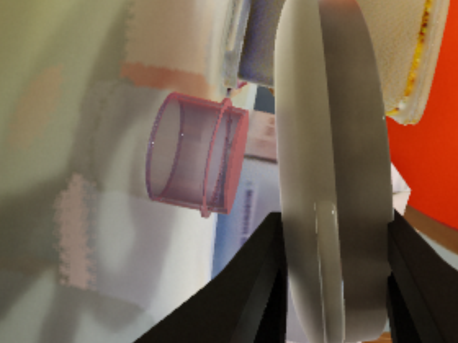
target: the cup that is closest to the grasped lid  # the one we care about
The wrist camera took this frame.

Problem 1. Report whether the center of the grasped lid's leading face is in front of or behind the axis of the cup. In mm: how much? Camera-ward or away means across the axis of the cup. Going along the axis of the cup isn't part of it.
Unclear from this view: somewhere between 27.0 mm in front and 0.0 mm. I'd look again from closer, or from another side.

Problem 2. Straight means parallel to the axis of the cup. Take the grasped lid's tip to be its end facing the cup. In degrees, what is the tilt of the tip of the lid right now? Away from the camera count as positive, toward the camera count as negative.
+3°

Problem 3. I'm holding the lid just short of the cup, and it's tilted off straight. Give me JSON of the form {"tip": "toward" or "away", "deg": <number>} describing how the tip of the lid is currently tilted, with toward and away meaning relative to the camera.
{"tip": "away", "deg": 3}

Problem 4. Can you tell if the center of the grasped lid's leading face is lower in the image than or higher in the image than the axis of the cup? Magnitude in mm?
lower, 0.5 mm

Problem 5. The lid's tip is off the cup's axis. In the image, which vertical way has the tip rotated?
Down

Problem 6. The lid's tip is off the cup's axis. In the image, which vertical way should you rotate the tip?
Up

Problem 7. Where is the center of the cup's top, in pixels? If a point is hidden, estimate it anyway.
(238, 162)

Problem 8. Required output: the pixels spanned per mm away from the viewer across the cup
0.3

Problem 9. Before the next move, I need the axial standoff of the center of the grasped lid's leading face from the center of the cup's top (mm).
18.0 mm

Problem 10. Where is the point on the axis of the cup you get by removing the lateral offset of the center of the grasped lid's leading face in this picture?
(285, 171)

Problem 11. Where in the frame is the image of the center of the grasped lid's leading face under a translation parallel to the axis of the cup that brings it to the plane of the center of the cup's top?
(237, 163)
